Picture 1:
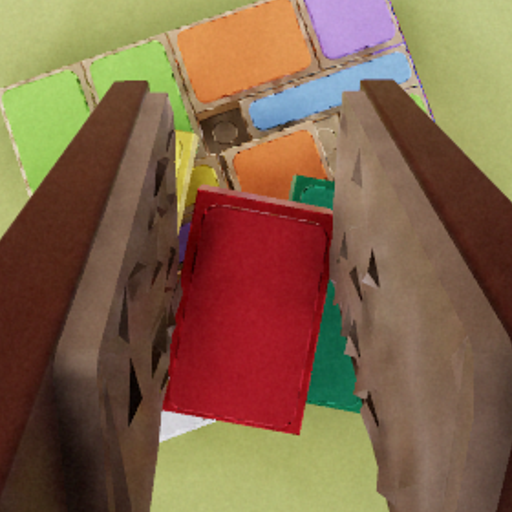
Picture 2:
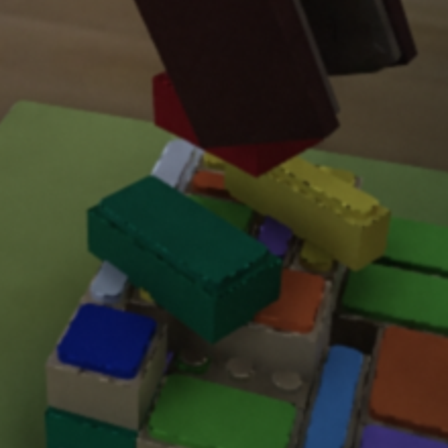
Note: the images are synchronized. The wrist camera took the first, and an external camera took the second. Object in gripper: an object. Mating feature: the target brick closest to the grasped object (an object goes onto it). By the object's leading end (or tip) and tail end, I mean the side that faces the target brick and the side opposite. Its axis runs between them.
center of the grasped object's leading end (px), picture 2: (236, 132)
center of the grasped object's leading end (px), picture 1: (247, 292)
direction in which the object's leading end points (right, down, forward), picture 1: [-0.04, 0.03, 1.00]

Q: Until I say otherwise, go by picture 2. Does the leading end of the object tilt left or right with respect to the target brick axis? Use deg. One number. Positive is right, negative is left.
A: 3

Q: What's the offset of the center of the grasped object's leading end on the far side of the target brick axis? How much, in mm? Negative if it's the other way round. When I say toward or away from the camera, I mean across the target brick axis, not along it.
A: 8.7
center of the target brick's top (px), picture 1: (331, 295)
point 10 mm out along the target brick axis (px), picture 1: (341, 308)
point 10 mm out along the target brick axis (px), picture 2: (182, 176)
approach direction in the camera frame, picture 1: [-0.03, 0.09, 1.00]
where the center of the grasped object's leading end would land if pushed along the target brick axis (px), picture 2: (233, 197)
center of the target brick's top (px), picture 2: (181, 224)
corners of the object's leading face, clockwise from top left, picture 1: (202, 184), (329, 208), (292, 402), (164, 378)
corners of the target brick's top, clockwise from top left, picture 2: (94, 201), (151, 172), (275, 249), (214, 285)
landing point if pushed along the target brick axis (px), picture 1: (247, 276)
